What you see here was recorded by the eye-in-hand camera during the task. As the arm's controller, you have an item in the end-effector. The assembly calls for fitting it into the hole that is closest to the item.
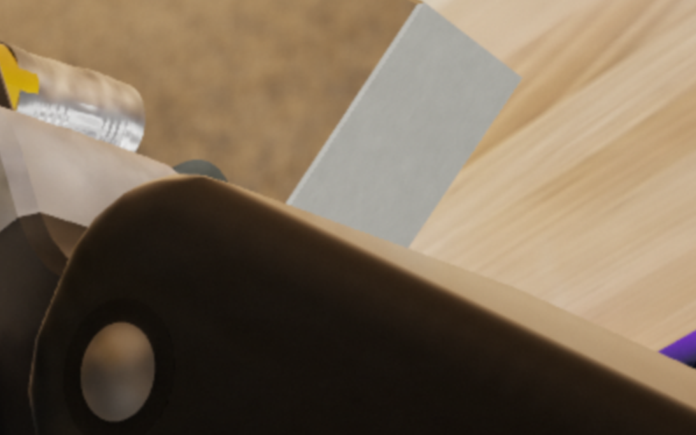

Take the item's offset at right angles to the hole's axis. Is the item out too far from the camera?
No
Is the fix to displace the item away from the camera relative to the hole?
Yes
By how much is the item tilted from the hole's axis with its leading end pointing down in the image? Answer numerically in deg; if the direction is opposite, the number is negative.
-7
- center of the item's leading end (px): (112, 125)
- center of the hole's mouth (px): (189, 205)
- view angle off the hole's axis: 38°
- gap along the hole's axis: 34.6 mm
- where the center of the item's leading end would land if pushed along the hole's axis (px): (315, 224)
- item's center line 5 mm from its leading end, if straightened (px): (77, 108)
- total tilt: 7°
